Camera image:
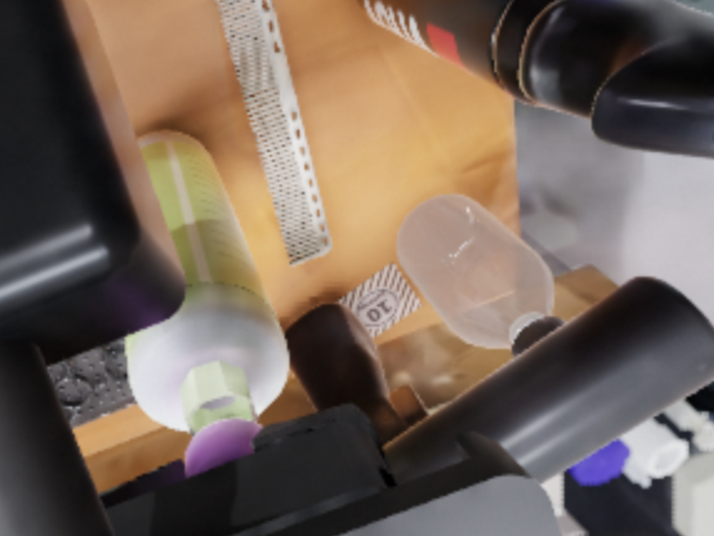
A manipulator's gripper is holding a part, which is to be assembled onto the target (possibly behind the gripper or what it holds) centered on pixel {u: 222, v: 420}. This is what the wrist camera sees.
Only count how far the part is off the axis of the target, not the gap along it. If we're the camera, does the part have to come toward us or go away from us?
toward us

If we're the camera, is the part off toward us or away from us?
away from us

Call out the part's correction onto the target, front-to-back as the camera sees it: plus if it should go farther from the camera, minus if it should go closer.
-8.8 mm

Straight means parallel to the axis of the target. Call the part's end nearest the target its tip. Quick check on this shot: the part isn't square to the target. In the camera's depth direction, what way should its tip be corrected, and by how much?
Toward the camera, 7°

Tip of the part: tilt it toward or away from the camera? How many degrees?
Toward, 7°

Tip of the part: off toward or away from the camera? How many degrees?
Away, 7°
